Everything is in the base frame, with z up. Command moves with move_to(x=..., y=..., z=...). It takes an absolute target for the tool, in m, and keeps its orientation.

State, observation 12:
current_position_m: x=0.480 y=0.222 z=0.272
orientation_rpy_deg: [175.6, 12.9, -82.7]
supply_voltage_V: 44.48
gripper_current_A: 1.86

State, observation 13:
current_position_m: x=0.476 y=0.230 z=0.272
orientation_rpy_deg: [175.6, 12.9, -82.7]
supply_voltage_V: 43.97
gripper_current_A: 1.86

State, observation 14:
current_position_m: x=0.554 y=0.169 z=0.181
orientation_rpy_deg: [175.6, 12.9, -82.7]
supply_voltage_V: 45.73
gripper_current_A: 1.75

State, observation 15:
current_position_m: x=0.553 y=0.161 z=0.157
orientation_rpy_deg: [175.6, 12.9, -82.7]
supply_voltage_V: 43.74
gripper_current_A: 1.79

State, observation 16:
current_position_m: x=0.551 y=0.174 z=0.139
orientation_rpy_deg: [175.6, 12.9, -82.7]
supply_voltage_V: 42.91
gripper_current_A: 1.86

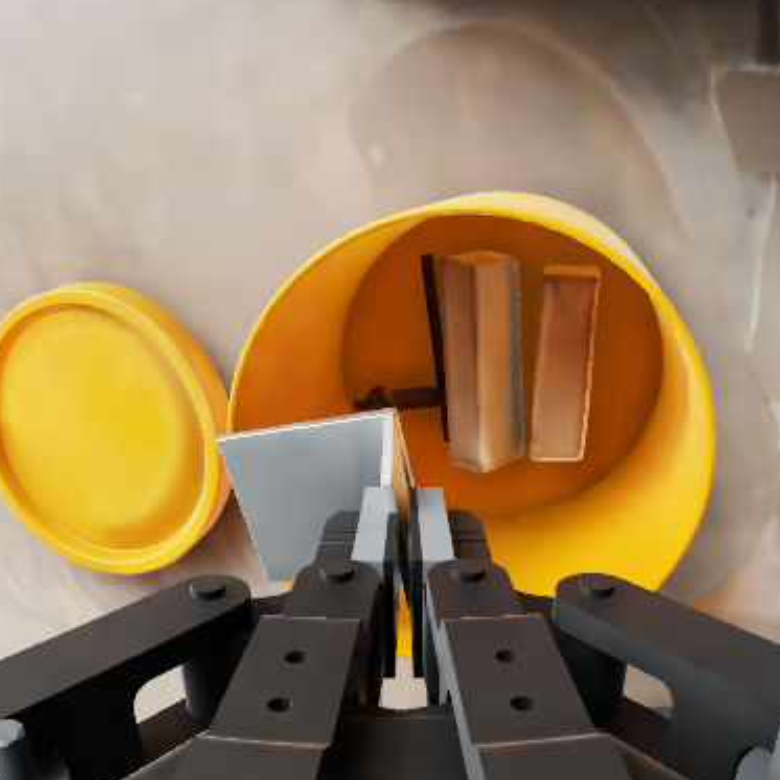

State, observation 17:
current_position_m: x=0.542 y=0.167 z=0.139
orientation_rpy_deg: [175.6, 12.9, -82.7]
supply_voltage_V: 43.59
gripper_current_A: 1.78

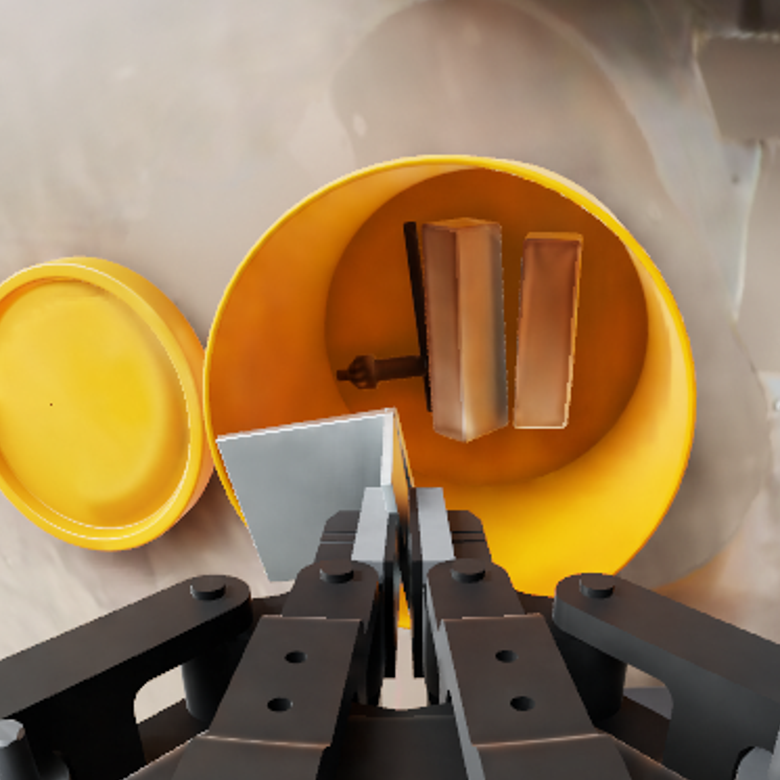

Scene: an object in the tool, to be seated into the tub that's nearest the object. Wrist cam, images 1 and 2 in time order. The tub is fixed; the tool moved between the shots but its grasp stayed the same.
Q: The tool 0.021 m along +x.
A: move_to(x=0.563, y=0.167, z=0.139)

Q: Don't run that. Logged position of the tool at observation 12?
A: x=0.480 y=0.222 z=0.272

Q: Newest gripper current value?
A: 1.78 A
